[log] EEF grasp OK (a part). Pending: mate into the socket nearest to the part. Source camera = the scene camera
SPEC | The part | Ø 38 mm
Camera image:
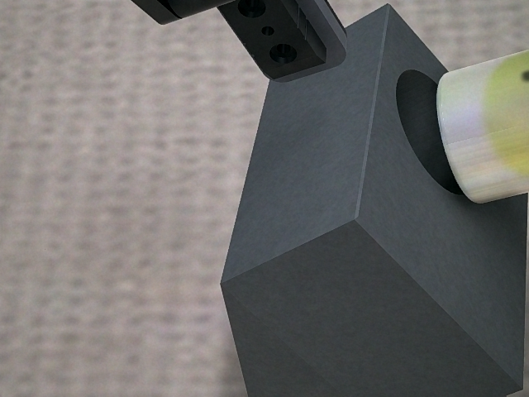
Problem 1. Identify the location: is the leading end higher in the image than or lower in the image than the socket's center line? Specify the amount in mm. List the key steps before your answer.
Leading end at [458, 139], socket at [437, 131]
Gap along the axis ≈ 4.3 mm
Pushed straight in, it lands at [446, 145]
Its miss has a component of 16.5 px toward the bottom of the picture
Scale that way ≈ 3.54 px/mm
Offset = 16.5 / 3.54 = 4.7 mm
Answer: Lower, 4.7 mm

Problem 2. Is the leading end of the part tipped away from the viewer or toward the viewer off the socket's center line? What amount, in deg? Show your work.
If it were straight, the part would be seen about 66° from end-on
It's seen about 75° from end-on
Its rear end leans 75 - 66 = 9° away from the viewer, so its leading end points toward the viewer
Answer: Toward, 9°

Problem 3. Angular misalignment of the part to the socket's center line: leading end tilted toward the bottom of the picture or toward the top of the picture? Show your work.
Leading end at [458, 139]
10 mm back along its center line: [492, 130]
If it were straight, that would be at [488, 124]
The difference has a component of 7.1 px toward the bottom of the picture
At about 3.6 px/mm, that's 7.1 / 3.6 = 2.0 mm
Its rear end leans asin(2.0 / 10) = 12° that way, so its leading end points toward the top of the picture
Answer: Up

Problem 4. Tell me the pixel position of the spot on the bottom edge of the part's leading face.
[476, 203]
